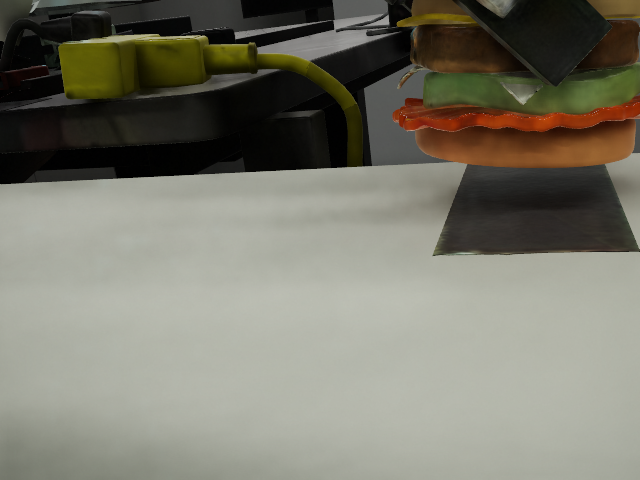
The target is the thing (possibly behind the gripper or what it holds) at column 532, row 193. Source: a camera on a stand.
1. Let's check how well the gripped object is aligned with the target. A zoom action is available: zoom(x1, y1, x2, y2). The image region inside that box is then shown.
zoom(280, 30, 640, 390)
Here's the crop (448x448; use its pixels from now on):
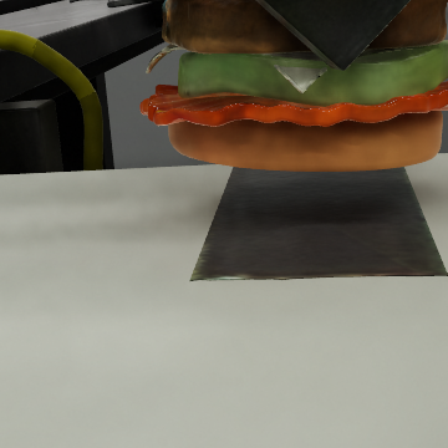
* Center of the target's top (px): (314, 204)
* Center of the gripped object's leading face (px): (299, 147)
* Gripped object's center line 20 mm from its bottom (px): (303, 71)
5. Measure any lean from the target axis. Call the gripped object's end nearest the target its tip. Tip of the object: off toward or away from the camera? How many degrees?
Toward, 2°
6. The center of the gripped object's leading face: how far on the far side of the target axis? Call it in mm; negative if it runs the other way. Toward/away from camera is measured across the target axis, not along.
5.2
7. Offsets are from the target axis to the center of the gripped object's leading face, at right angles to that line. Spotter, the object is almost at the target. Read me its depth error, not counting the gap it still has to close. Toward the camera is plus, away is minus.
-5.2 mm
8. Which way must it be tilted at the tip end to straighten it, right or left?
right
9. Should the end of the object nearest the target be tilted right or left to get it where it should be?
right
